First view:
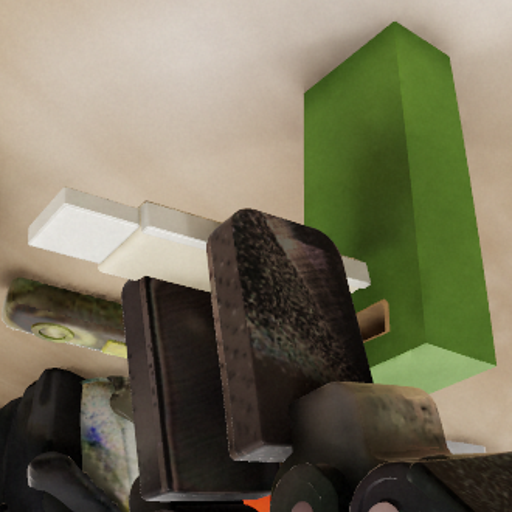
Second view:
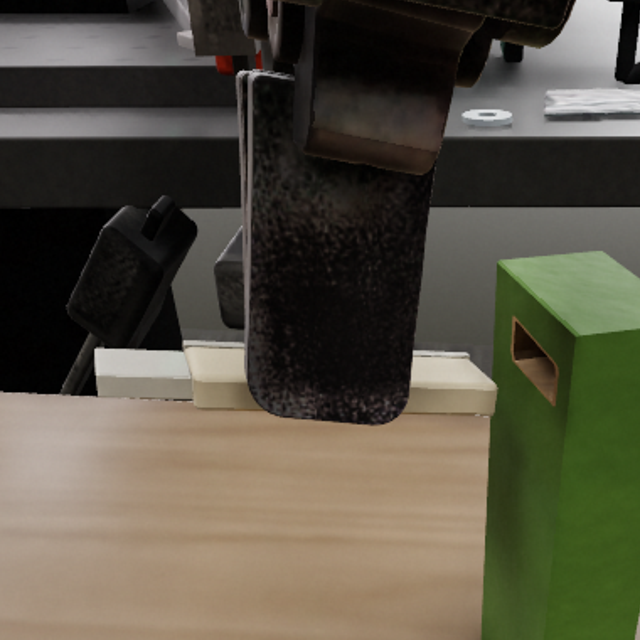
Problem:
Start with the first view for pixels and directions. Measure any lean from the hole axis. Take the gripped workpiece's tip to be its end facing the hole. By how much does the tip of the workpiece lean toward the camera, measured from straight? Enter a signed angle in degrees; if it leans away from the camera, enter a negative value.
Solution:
-5.2°
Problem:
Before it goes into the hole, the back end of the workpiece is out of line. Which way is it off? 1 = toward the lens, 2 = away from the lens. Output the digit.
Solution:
1
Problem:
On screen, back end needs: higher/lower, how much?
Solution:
Higher, 6.6°
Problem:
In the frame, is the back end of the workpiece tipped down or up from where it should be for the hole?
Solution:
down
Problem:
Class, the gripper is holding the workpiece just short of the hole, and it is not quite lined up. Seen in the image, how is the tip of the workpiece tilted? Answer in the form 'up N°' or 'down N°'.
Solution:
up 6.6°
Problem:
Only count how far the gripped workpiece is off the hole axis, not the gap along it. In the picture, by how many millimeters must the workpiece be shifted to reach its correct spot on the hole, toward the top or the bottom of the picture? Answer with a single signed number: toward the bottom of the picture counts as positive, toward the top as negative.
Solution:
+5.9 mm
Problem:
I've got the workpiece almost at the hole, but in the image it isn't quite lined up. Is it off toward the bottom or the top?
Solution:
top
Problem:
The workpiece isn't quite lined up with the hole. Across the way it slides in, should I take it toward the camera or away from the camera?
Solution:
away
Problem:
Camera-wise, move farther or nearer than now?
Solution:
Farther
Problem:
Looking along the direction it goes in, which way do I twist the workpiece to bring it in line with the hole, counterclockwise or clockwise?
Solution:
Twist it 5.7° clockwise.
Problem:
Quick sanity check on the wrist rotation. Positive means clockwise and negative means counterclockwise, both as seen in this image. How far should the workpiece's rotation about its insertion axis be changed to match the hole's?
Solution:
5.7°
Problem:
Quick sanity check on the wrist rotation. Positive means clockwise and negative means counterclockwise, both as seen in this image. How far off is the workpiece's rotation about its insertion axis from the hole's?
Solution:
-5.7°
